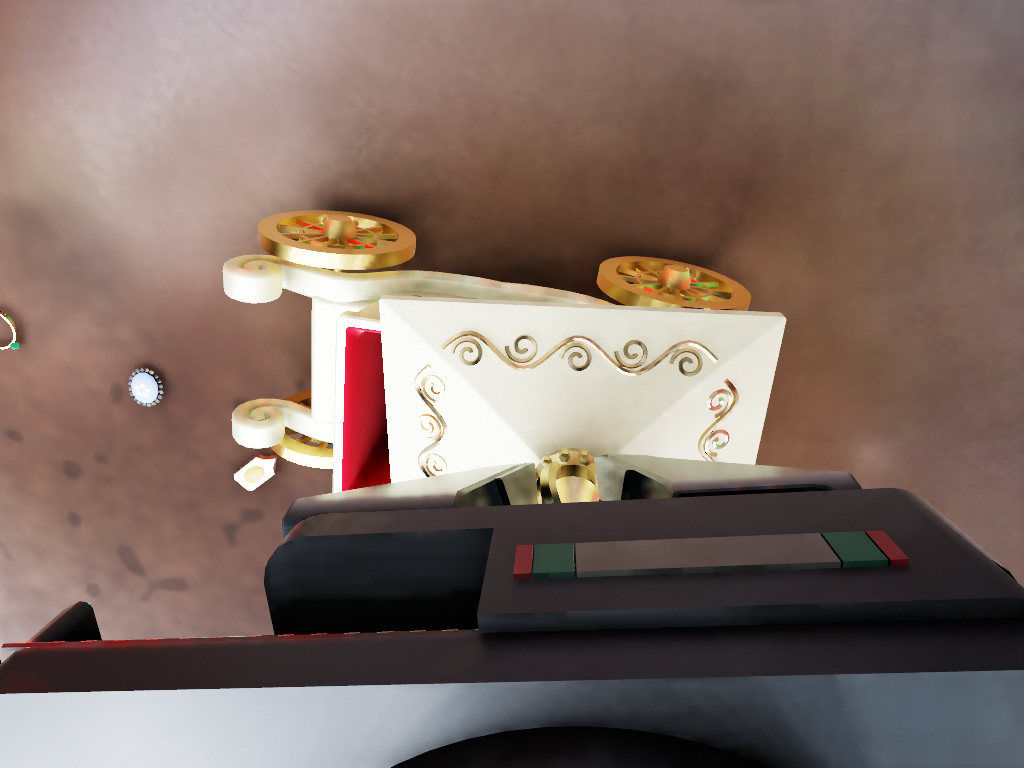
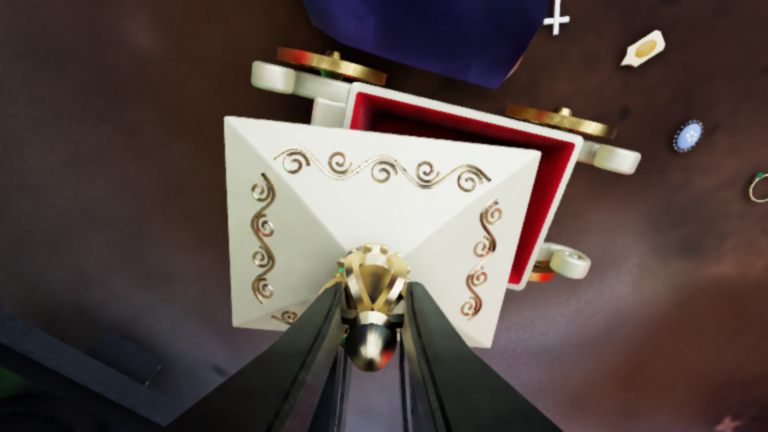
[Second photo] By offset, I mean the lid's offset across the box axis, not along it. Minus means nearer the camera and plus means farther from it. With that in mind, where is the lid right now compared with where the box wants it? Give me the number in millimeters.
+4 mm
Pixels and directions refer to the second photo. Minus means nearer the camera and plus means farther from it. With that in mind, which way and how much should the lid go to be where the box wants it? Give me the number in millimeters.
-4 mm
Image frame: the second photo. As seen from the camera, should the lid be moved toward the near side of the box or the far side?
near
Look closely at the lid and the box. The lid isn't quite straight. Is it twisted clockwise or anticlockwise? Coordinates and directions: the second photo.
anticlockwise
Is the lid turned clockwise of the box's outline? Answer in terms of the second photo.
No.
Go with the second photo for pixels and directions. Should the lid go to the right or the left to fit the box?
It should go to the right.
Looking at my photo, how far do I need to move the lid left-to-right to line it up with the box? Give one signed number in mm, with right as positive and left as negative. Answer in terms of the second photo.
+30 mm
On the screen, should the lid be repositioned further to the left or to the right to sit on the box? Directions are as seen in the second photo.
It should be repositioned further to the right.
